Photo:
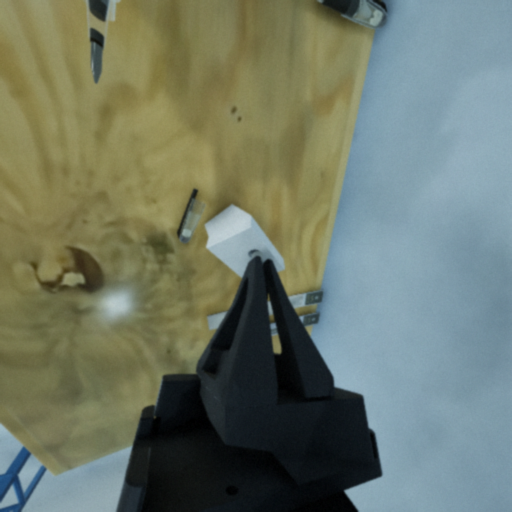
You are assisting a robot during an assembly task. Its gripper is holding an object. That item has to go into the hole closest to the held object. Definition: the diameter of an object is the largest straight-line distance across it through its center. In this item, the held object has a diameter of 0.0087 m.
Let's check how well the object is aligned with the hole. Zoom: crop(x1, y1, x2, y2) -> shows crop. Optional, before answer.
crop(210, 200, 310, 300)
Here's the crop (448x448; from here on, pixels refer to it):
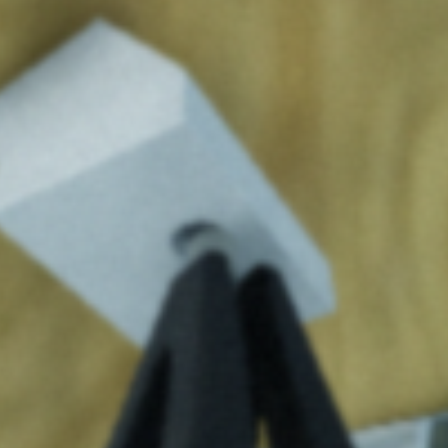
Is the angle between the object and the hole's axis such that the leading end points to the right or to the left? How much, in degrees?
Unclear from this view: probably between 18° left and 10° right. I'd look again from closer, or from another side.
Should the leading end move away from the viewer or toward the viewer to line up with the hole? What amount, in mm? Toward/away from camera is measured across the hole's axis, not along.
0 mm
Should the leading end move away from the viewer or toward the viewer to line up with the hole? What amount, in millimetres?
0 mm
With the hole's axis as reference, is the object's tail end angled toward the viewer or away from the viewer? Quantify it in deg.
Unclear from this view: probably between 17° toward and 12° away. A closer look or another angle would help.
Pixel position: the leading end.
(213, 248)
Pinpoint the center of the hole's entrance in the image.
(201, 242)
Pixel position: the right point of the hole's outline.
(231, 242)
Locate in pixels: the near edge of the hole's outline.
(200, 221)
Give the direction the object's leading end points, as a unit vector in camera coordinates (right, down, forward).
[-0.13, -0.57, 0.81]
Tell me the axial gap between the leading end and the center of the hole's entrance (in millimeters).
2
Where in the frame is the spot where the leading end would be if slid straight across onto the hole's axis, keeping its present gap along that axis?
(201, 249)
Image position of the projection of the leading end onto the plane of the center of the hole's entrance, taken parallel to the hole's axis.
(213, 241)
